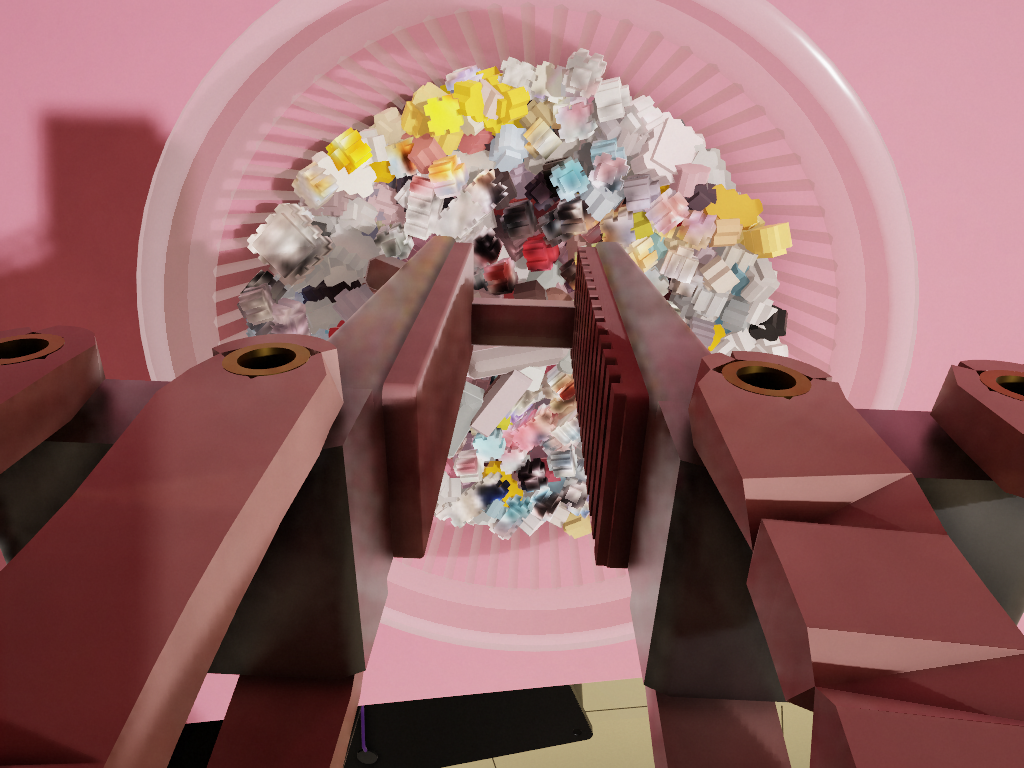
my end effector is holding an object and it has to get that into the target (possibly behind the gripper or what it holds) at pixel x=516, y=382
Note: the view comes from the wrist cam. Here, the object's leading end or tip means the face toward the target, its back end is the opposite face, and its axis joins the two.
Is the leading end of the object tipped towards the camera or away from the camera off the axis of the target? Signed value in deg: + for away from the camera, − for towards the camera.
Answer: 8

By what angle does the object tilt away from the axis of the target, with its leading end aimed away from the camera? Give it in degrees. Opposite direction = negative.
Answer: 8

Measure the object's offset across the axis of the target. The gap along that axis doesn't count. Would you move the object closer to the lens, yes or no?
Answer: No

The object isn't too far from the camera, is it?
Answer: No, it isn't.

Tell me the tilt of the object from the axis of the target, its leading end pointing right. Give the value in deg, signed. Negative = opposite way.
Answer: -1

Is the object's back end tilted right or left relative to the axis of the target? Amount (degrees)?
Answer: Right, 1°

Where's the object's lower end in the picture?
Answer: [522, 319]

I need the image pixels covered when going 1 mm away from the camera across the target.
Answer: 4.3

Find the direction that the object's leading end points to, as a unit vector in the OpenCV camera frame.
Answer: [0.03, -0.31, 0.95]

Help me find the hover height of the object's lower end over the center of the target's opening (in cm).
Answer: 1.3 cm

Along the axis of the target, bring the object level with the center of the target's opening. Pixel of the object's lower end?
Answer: [525, 296]

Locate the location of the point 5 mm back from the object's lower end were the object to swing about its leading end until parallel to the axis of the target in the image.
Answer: [521, 329]
